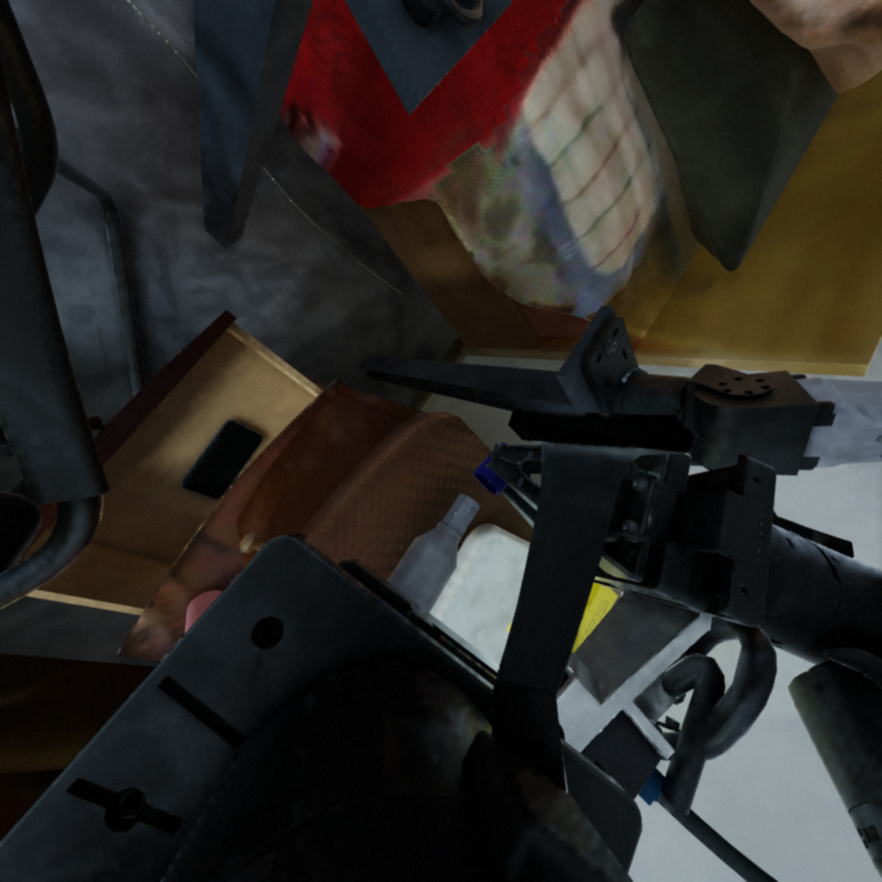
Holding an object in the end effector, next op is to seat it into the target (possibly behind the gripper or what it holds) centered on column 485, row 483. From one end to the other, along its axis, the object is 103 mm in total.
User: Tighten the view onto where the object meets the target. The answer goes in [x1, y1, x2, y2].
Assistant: [390, 430, 550, 590]
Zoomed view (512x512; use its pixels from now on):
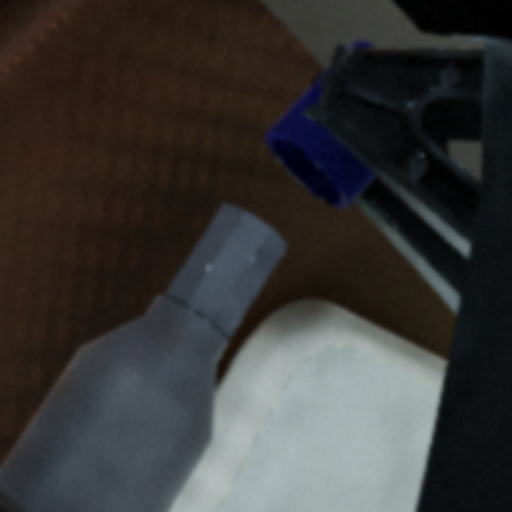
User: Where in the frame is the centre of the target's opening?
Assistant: (305, 170)
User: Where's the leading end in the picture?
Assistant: (254, 226)
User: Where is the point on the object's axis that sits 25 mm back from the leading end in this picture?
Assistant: (175, 352)
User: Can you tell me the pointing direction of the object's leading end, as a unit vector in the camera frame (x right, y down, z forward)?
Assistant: [0.55, -0.76, 0.33]
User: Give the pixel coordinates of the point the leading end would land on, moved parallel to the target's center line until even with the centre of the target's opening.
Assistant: (295, 181)
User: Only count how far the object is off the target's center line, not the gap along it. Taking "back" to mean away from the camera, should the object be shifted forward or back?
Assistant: forward
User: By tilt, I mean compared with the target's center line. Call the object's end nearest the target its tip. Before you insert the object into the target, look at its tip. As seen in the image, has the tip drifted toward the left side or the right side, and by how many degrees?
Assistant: The left side, 10 degrees
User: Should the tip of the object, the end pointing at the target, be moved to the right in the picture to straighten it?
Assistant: Yes
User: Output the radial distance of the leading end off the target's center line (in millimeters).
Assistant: 10.4
